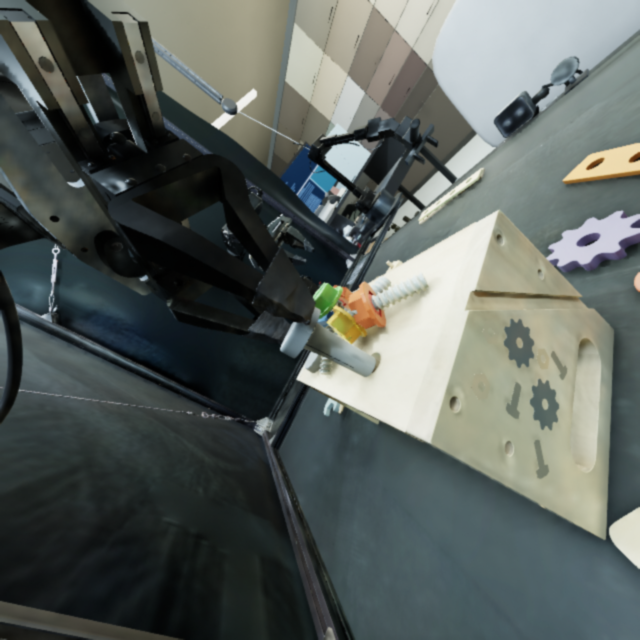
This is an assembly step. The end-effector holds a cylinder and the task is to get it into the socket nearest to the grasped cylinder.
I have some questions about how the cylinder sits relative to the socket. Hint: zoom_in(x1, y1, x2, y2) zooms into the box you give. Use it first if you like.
zoom_in(290, 310, 410, 430)
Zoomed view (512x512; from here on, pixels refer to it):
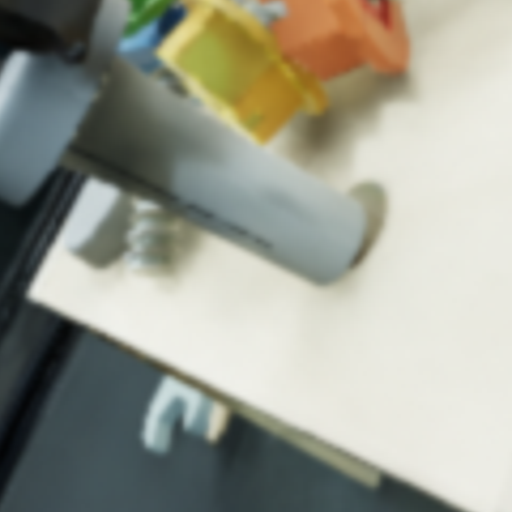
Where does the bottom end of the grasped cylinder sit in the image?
(337, 244)
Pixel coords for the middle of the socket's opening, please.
(349, 227)
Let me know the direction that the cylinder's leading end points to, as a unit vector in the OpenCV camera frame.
[0.86, 0.48, 0.17]
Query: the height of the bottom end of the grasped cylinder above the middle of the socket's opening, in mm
2
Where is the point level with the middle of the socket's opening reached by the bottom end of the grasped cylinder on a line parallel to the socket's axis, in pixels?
(346, 249)
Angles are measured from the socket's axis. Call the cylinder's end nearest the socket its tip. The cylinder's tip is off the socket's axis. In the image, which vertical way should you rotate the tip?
Down
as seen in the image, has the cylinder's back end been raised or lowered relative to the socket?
it's been lowered.
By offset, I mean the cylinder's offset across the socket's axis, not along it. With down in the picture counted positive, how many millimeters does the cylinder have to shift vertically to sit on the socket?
-3 mm
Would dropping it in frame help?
No
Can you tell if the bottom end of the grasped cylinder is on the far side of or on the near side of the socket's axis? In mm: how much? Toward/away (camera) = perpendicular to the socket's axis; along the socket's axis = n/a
3 mm to the near side
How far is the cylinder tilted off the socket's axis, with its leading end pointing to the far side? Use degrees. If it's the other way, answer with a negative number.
-3
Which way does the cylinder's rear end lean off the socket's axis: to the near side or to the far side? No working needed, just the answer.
Far side
